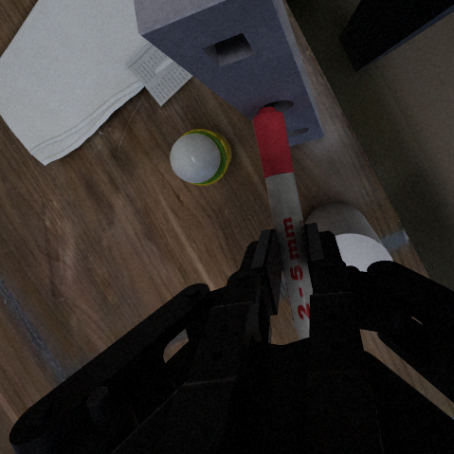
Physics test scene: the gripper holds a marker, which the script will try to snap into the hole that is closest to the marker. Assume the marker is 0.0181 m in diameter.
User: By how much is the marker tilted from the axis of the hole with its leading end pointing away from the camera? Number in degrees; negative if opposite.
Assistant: +0.7

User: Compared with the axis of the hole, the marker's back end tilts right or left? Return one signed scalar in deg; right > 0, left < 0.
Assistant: -1.7

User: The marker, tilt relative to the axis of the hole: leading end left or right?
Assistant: right

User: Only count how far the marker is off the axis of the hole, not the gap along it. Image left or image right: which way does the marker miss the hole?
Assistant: Image left

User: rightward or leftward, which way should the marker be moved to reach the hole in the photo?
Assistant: rightward

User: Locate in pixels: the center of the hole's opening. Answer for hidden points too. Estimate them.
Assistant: [276, 108]

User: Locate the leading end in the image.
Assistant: [266, 109]

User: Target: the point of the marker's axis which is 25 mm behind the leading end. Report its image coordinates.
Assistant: [274, 151]

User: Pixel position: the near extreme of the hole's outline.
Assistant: [274, 101]

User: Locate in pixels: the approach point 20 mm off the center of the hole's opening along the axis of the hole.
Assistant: [283, 141]

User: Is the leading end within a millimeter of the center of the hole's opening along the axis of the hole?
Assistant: yes

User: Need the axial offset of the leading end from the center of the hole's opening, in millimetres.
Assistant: 0.2

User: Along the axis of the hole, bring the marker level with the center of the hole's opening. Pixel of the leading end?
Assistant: [266, 109]

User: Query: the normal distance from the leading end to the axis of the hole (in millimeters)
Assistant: 5.9
